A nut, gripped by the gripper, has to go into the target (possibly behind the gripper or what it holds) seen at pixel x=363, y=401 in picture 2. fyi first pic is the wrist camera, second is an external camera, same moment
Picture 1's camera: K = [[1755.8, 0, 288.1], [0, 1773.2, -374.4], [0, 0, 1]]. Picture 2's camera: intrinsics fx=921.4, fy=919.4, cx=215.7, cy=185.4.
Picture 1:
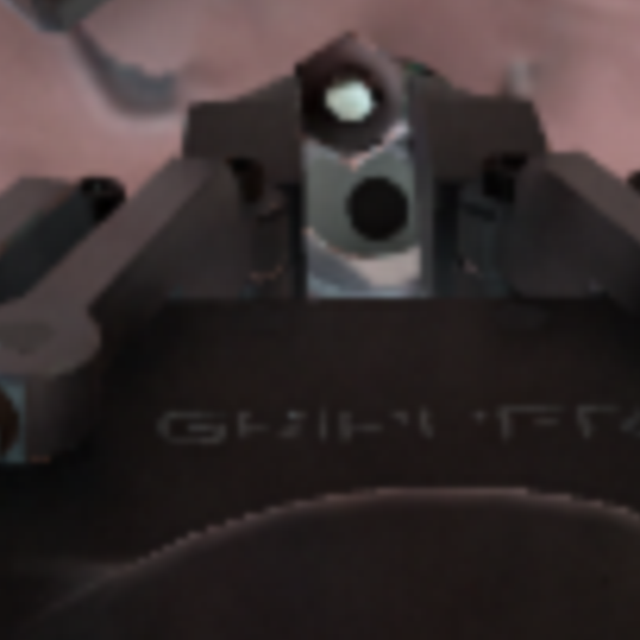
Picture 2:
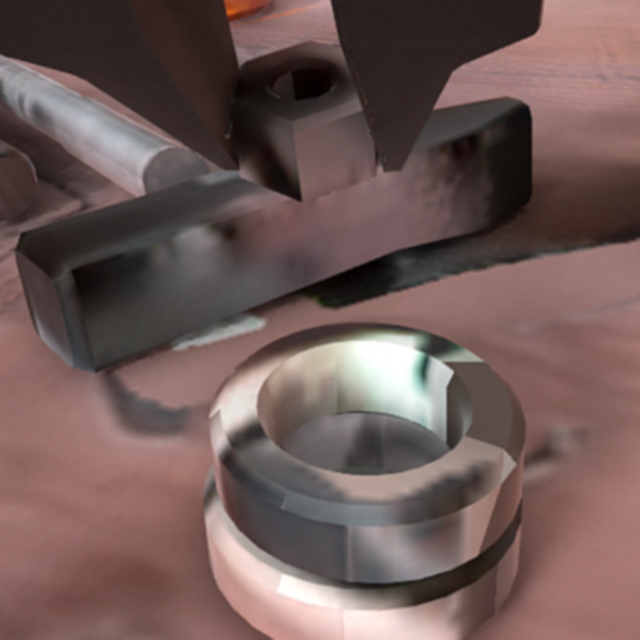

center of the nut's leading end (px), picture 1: (349, 104)
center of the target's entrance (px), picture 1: (369, 170)
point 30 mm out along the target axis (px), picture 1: (378, 89)
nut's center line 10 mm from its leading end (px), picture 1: (351, 95)
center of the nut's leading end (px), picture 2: (311, 158)
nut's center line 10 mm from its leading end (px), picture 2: (302, 78)
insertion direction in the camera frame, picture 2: [0.09, 0.91, 0.41]
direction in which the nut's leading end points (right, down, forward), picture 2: [0.16, 0.76, 0.62]
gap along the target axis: 34 mm
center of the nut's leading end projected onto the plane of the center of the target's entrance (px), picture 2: (326, 418)
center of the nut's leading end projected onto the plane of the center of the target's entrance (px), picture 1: (342, 195)
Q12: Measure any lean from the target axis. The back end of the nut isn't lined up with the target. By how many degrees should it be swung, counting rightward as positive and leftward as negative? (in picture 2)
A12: +2°
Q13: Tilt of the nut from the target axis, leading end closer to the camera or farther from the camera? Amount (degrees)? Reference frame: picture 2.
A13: 15° farther
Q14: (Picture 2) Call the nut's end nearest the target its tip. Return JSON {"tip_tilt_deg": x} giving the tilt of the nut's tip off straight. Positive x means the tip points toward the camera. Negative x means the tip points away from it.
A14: {"tip_tilt_deg": -15}
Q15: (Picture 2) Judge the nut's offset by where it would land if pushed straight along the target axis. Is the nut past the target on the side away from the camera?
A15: No
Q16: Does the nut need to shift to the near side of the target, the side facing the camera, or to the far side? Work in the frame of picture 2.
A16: far
